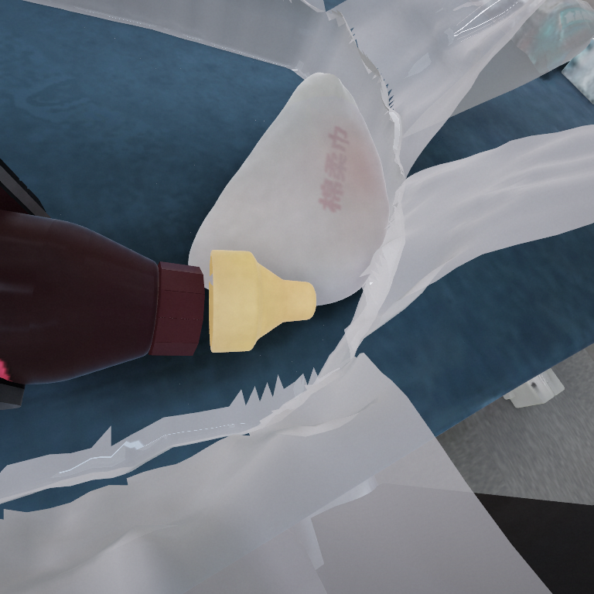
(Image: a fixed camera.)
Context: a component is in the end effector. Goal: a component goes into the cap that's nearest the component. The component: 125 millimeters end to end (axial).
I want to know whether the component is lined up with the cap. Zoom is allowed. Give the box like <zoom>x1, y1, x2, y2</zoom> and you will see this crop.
<zoom>0, 150, 310, 460</zoom>
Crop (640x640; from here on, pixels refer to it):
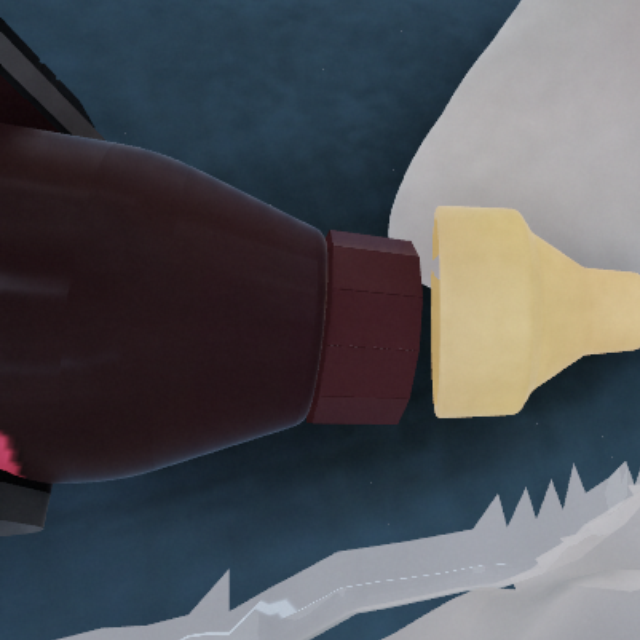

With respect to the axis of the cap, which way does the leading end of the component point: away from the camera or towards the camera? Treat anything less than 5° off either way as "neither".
Away

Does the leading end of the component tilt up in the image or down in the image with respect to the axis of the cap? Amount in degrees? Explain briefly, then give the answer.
Leading end at x=399, y=333
50 mm back along its center line: x=92, y=309
If it were straight, that would be at x=108, y=336
The difference has a component of 26.5 px up in the image
At about 5.77 px/mm, that's 26.5 / 5.77 = 4.6 mm
Its back end leans asin(4.6 / 50) = 5° that way, so its leading end points down in the image
Answer: Down, 5°

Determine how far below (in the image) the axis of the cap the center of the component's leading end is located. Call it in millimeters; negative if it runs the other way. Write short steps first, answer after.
Leading end at x=399, y=333, cap at x=435, y=311
Gap along the axis ≈ 7.0 mm
Pushed straight in, it lands at x=435, y=332
Its miss has a component of 20.8 px down in the image
Scale that way ≈ 4.9 px/mm
Offset = 20.8 / 4.9 = 4.2 mm
Answer: 4.2

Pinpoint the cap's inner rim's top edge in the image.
x=435, y=217

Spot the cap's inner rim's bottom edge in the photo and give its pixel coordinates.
x=435, y=407

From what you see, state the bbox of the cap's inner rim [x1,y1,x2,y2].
[431, 216, 440, 407]

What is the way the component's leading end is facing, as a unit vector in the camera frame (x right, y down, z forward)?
[0.87, 0.10, 0.48]
